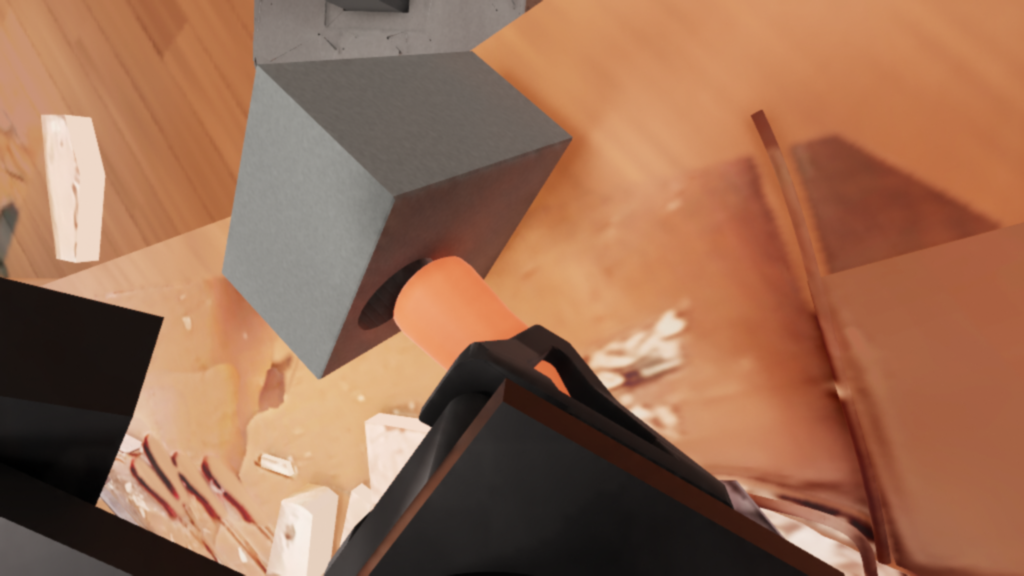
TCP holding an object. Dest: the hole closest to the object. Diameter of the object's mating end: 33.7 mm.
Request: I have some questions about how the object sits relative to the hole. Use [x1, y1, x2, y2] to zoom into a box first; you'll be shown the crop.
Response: [300, 210, 500, 410]
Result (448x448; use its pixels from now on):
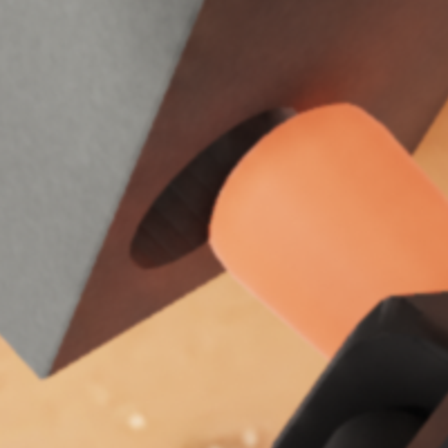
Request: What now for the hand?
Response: Swing the object's rear end 9 degrees to the far side, pivoting on its leading end. Shift the object 8.9 mm left and 5.3 mm to the near side. Then slide it straight in.
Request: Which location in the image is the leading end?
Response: (283, 175)
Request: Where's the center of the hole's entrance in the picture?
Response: (218, 189)
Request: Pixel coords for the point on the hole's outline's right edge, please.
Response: (297, 112)
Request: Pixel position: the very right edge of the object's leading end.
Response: (352, 108)
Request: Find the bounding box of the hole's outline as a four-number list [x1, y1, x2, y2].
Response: [129, 106, 300, 269]
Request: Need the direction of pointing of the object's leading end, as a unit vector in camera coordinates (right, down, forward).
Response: [-0.69, -0.63, 0.34]
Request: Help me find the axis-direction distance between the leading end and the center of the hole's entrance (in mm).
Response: 4.1
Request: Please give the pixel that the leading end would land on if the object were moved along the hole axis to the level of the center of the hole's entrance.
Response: (266, 158)
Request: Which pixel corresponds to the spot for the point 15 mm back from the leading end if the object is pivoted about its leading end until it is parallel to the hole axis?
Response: (346, 238)
